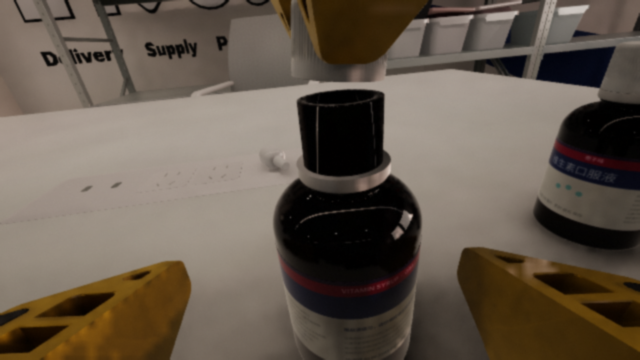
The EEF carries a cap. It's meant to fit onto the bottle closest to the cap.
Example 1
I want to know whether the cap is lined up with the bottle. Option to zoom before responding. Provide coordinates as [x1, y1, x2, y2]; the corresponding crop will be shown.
[270, 10, 440, 180]
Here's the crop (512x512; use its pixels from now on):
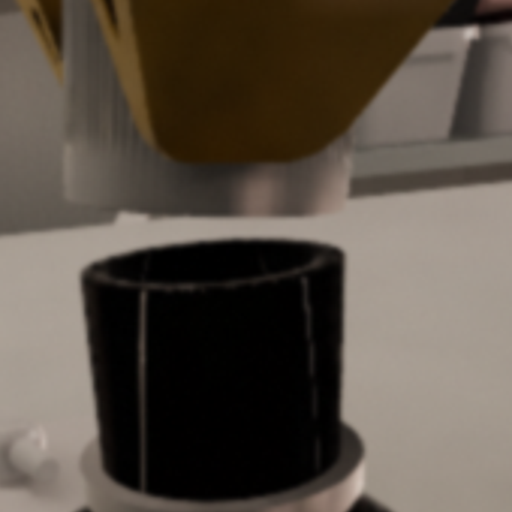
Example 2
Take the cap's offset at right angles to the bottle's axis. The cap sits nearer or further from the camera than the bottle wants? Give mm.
Further, 11 mm.
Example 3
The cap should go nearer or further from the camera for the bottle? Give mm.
Nearer, 11 mm.
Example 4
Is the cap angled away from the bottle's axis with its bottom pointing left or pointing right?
left
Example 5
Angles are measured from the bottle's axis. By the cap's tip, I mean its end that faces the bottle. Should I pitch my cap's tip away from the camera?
Yes.
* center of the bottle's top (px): (210, 261)
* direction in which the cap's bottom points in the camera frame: [-0.02, 0.90, 0.43]
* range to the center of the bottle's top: 7.6 cm
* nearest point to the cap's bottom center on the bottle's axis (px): (208, 218)
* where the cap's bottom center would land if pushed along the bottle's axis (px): (206, 241)
